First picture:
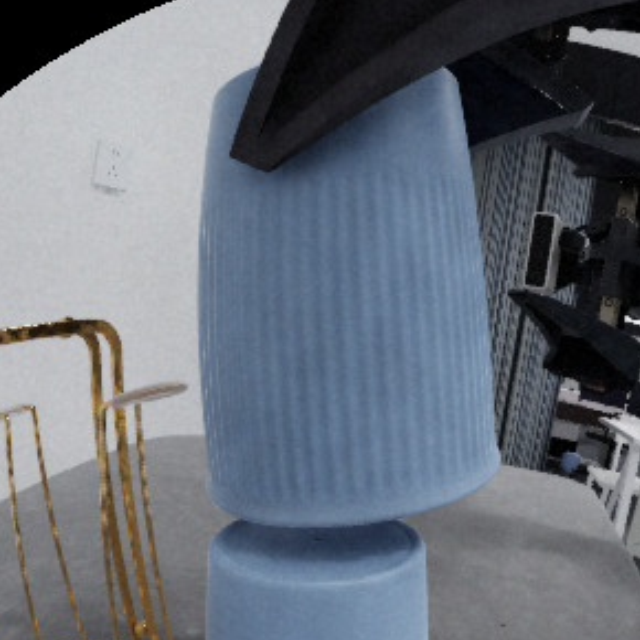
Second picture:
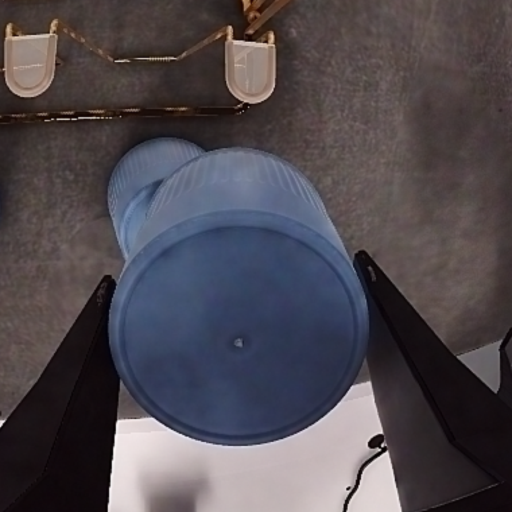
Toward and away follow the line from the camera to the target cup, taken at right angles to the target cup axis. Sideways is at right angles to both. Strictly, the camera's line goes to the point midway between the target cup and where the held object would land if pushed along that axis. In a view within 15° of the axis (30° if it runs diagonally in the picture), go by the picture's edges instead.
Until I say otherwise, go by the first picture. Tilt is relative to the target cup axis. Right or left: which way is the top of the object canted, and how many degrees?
Left, 8 degrees
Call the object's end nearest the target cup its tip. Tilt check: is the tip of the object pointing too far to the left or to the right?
right
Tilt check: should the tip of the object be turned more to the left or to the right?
left
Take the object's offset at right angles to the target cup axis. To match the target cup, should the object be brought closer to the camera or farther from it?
Closer
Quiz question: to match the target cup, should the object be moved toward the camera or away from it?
Toward it
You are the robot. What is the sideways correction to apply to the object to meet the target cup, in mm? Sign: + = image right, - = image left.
-8.5 mm
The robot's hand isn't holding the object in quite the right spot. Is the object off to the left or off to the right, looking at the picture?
It's off to the right.
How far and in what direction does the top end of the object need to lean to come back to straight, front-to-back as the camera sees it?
9° away from the camera
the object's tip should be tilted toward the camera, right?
yes
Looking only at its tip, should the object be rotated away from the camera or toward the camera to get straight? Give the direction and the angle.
Toward the camera, 9°
